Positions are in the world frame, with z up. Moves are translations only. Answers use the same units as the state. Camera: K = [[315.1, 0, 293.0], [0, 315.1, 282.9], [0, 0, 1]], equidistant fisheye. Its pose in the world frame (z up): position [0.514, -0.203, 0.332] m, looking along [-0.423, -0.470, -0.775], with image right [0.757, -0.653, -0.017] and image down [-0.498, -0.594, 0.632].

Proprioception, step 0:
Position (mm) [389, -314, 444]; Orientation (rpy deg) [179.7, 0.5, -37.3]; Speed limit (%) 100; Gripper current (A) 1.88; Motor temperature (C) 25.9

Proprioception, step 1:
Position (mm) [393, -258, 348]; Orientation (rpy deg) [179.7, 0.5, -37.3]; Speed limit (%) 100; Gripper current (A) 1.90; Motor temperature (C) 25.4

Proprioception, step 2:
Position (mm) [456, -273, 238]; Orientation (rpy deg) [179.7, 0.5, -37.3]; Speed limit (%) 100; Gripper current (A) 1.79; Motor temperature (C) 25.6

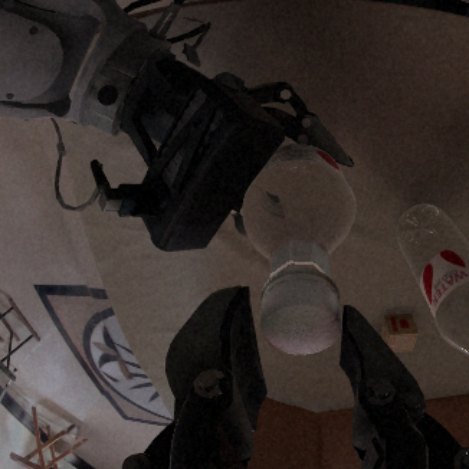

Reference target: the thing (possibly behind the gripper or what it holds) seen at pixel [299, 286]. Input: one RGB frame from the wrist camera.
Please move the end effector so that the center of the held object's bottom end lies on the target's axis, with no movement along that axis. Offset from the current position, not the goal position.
[3, 4, 0]
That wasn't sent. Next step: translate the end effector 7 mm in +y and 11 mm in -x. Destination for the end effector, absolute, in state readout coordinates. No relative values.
[445, -266, 238]
